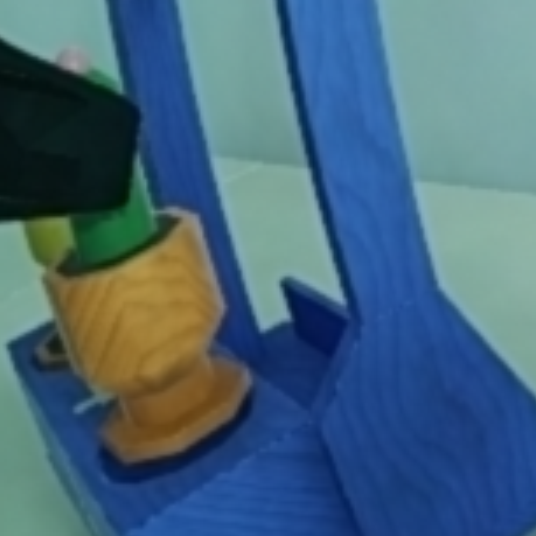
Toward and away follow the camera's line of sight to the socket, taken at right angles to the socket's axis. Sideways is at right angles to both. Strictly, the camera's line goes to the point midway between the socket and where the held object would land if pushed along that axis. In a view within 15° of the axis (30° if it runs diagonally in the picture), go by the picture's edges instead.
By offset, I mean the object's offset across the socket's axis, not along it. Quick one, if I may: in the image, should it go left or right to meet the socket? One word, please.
left
